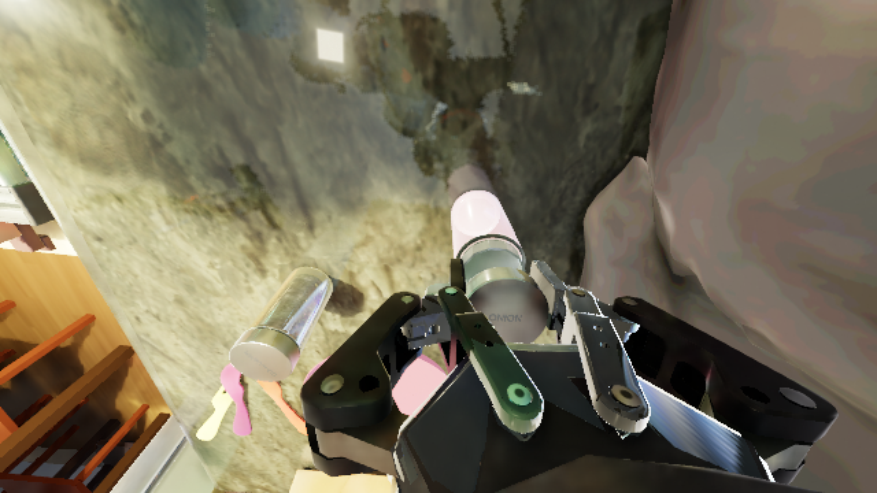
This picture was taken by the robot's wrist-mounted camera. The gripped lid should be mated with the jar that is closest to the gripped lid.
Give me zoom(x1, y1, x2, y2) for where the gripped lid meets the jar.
zoom(430, 210, 570, 350)
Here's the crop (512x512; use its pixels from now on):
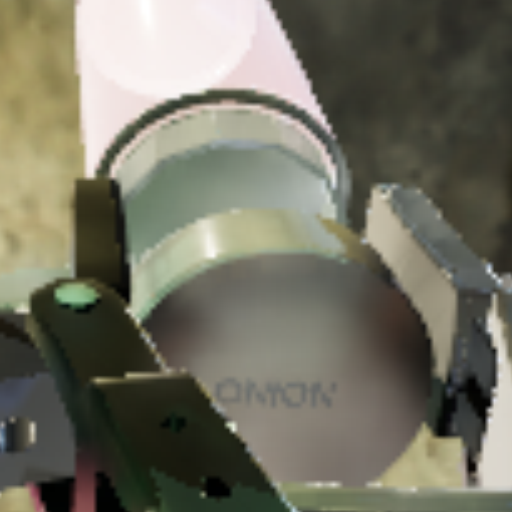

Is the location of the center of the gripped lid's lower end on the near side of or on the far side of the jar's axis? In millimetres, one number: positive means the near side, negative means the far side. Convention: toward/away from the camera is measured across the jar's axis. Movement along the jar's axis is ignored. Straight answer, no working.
-5.2

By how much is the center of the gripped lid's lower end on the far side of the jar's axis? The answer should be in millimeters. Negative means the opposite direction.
5.2

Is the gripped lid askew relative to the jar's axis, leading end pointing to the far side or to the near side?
Far side

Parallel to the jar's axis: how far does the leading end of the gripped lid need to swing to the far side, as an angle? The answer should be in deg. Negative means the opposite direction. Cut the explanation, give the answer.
-9

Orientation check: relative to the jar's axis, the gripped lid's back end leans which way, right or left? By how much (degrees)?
Right, 3 degrees
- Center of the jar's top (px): (228, 238)
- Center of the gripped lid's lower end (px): (255, 340)
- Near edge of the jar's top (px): (202, 142)
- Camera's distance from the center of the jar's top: 16.9 cm
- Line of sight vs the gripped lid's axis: 34 degrees
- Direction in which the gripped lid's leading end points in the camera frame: [0.01, -0.35, 0.94]
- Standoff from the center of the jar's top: 18.6 mm
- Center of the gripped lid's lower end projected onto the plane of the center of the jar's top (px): (234, 263)
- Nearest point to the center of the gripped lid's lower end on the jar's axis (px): (248, 314)
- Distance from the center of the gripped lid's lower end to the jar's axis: 5.2 mm
